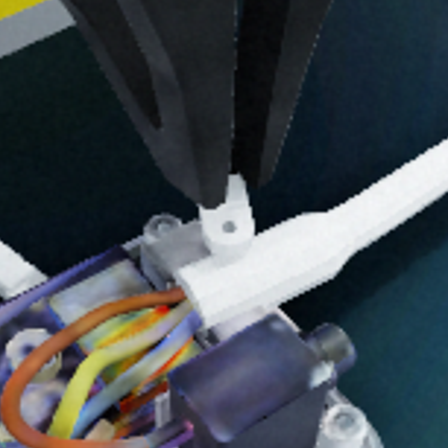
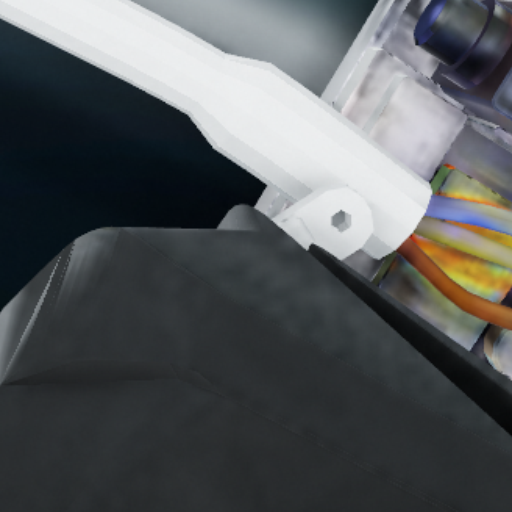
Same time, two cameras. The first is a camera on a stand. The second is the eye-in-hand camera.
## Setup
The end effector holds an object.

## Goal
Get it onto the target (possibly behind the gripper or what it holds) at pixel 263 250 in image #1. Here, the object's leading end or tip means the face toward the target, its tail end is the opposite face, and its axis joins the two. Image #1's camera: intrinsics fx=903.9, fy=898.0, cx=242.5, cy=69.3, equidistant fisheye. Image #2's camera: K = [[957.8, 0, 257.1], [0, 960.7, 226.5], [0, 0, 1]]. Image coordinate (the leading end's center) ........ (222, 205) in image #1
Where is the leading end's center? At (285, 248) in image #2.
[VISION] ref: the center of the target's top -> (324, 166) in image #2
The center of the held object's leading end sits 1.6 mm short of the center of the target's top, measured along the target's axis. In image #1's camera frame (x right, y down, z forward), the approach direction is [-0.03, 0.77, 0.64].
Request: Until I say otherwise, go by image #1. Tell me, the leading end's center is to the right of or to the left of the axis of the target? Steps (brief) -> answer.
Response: Leading end at (222, 205), target at (263, 250)
Gap along the axis ≈ 1.6 mm
Pushed straight on, it lands at (222, 212)
Its miss has a component of 43.1 px to the left
Scale that way ≈ 6.13 px/mm
Offset = 43.1 / 6.13 = 7.0 mm
Answer: left
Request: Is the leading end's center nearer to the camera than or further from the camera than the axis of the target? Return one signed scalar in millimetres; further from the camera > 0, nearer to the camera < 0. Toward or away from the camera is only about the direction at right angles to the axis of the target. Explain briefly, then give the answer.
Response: Image #1: leading end at (222, 205), target at (263, 250)
Image #2: leading end at (285, 248), target at (324, 166)
Let g be the gap along the axis, d the offset away from image #1's camera, and s the offset to the right in image #1
s ≈ -7.0 mm
In image #1 it looks 6.9 mm out along the axis: 0.63 g + 0.78 d + 0.03 s = 6.9
In image #2 it looks 10.1 mm across the axis (down is positive): 0.89 d - 0.45 s = 10.1
Solving: g = 1.6 mm, d = 7.8 mm
Answer: 7.8
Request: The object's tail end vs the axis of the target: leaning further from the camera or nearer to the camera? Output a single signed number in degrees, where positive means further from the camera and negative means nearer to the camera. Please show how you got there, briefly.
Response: Leading end at (222, 205)
10 mm back along its center line: (223, 165)
If it were straight, that would be at (223, 163)
The difference has a component of 1.2 px nearer to the camera
At about 4.54 px/mm, that's 1.2 / 4.54 = 0.3 mm
Its tail end leans asin(0.3 / 10) = 2° that way, so its leading end points further from the camera
Answer: -2
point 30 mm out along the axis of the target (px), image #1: (273, 113)
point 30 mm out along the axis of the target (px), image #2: (391, 227)
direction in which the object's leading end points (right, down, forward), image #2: [-0.15, -0.22, 0.97]
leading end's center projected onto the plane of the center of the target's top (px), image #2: (282, 245)
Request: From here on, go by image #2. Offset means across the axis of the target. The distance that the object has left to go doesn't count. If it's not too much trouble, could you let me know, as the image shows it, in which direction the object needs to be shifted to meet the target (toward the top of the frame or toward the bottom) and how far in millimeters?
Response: Toward the top of the frame, 9.3 mm
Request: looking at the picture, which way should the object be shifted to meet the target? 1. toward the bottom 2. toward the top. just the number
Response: 2
